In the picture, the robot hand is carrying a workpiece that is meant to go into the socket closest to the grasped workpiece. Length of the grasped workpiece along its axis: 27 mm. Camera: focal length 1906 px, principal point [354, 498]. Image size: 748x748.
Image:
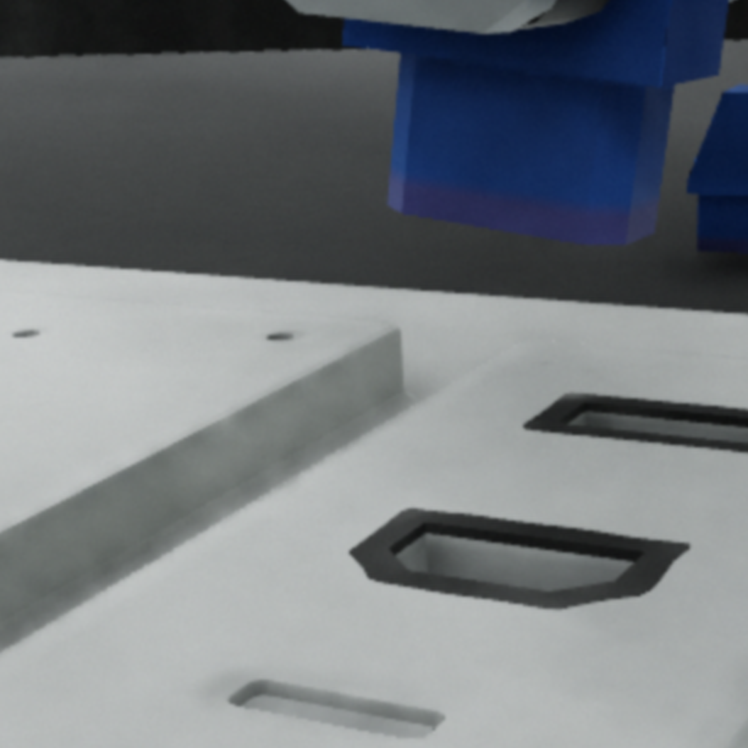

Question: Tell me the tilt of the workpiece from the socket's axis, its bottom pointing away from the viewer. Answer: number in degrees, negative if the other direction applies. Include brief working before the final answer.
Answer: If it were straight, the workpiece would be seen about 79° from end-on
It's seen about 80° from end-on
Its top leans 80 - 79 = 1° away from the viewer, so its bottom points toward the viewer
Final answer: -1
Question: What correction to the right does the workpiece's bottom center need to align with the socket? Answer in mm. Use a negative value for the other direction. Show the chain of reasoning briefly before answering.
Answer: Bottom at [514, 221], socket at [505, 558]
Gap along the axis ≈ 27.2 mm
Pushed straight in, it lands at [521, 605]
Its miss has a component of 15.0 px to the right
Scale that way ≈ 13.8 px/mm
Offset = 15.0 / 13.8 = 1.1 mm
Final answer: -1.1
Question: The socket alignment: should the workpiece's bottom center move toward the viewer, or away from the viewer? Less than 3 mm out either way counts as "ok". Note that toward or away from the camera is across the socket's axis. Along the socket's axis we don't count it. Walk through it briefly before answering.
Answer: Bottom at [514, 221], socket at [505, 558]
Gap along the axis ≈ 27.2 mm
Pushed straight in, it lands at [521, 605]
Its miss has a component of 46.9 px toward the viewer
Scale that way ≈ 5.05 px/mm
Offset = 46.9 / 5.05 = 9.3 mm
Final answer: away
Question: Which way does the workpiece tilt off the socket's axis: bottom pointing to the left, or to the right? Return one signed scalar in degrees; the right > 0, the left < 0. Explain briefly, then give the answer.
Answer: Bottom at [514, 221]
10 mm back along its center line: [530, 66]
If it were straight, that would be at [511, 66]
The difference has a component of 19.7 px to the right
At about 15.67 px/mm, that's 19.7 / 15.67 = 1.3 mm
Its top leans asin(1.3 / 10) = 7° that way, so its bottom points to the left
Final answer: -7
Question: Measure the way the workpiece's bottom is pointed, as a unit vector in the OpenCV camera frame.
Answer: [-0.08, 0.94, 0.32]
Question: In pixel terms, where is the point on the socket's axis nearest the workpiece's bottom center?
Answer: [497, 196]
